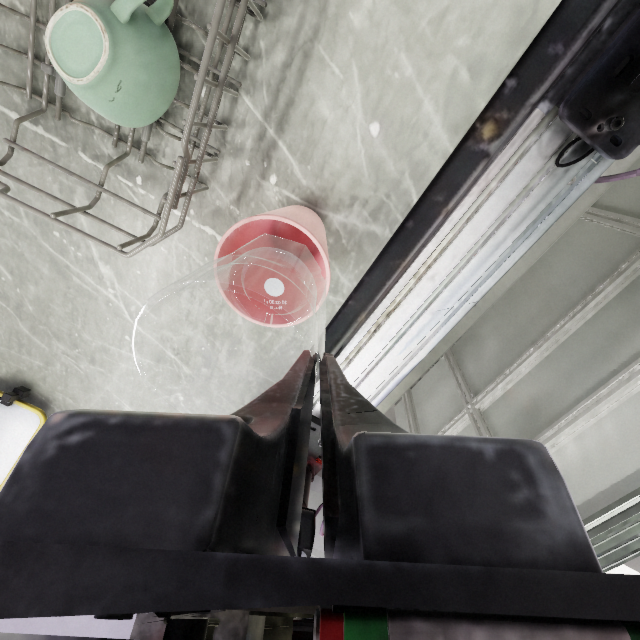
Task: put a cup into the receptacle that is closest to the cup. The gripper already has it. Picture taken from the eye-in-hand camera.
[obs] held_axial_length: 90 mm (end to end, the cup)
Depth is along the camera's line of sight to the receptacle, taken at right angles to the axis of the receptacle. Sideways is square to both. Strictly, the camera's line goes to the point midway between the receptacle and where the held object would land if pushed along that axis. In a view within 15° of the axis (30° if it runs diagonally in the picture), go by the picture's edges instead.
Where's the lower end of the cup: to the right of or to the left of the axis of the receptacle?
right
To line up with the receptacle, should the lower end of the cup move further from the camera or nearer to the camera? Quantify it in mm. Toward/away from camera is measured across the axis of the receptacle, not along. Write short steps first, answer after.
Leading end at [276, 283], receptacle at [271, 275]
Gap along the axis ≈ 31.5 mm
Pushed straight in, it lands at [285, 267]
Its miss has a component of 14.8 px nearer to the camera
Scale that way ≈ 1.25 px/mm
Offset = 14.8 / 1.25 = 11.8 mm
=> 11.8 mm further
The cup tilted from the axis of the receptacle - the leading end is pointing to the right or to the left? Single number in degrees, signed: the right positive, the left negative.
0
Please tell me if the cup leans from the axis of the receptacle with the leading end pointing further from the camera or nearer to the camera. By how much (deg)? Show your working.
If it were straight, the cup would be seen about 25° from end-on
It's seen about 29° from end-on
Its back end leans 29 - 25 = 4° further from the camera, so its leading end points nearer to the camera
=> 4 degrees nearer
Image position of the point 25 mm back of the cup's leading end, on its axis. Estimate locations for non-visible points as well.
[266, 300]
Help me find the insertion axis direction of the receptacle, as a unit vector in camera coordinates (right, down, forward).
[0.09, -0.46, 0.88]
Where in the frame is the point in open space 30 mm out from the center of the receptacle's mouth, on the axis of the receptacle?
[261, 291]
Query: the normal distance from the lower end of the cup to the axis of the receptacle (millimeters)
13.1
